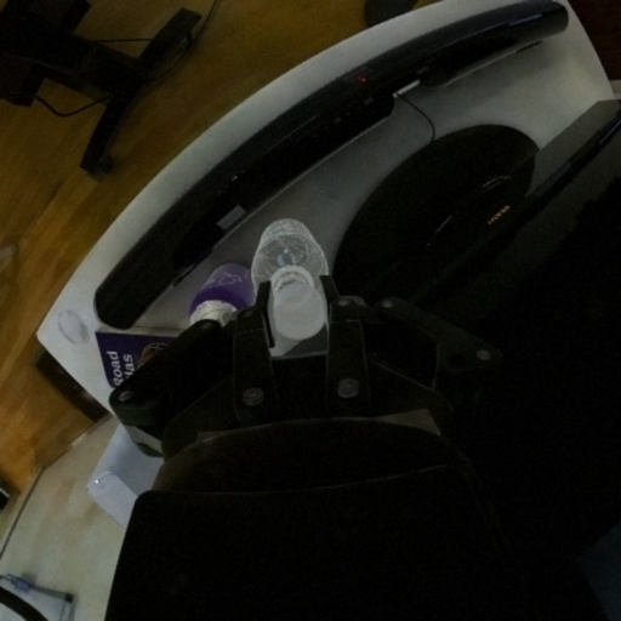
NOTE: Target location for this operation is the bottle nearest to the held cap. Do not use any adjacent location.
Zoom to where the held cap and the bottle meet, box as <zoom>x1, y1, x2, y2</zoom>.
<zoom>220, 210, 350, 340</zoom>
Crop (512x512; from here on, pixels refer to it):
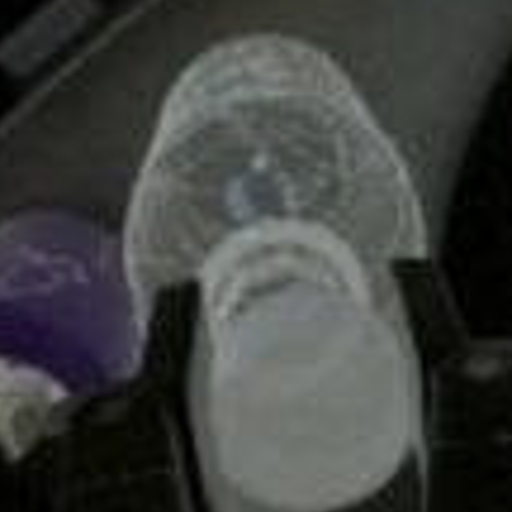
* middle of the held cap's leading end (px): (308, 381)
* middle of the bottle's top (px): (285, 332)
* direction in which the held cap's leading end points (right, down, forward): [-0.06, -0.46, 0.89]
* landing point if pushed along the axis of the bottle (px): (297, 311)
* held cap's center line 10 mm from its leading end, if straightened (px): (312, 409)
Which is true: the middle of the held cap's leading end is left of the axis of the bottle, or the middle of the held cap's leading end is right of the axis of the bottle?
right
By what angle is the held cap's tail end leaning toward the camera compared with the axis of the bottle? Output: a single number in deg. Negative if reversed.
-4
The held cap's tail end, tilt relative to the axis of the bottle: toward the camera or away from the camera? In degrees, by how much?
away, 4°
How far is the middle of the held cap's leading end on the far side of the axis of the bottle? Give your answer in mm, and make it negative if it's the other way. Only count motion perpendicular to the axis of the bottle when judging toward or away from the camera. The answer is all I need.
-3.4
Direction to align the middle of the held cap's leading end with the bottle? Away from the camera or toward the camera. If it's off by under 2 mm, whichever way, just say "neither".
away
